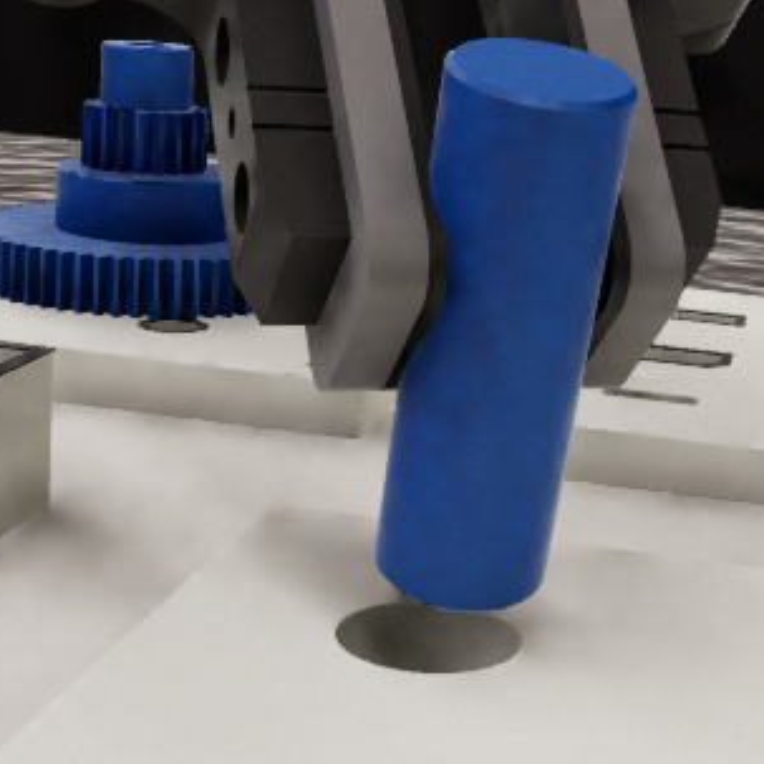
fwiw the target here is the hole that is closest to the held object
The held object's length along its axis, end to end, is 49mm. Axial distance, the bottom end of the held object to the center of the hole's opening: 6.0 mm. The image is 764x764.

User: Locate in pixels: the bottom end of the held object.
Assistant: x=459, y=565
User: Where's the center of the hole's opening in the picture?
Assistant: x=429, y=634
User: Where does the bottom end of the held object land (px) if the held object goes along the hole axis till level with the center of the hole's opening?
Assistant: x=454, y=626
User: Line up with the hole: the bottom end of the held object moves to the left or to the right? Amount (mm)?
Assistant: 2 mm left
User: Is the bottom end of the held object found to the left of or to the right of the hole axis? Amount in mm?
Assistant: 2 mm right
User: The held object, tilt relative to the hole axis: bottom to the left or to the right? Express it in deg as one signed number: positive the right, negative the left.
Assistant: -4
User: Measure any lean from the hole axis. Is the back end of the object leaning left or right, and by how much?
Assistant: Right, 4°
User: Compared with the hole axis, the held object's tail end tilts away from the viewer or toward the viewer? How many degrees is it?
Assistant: 14° toward
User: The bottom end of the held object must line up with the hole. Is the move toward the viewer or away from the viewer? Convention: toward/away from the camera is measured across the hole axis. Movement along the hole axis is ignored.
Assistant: Toward
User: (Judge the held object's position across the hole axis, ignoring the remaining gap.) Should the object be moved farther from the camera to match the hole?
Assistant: No
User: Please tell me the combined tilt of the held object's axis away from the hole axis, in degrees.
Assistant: 15
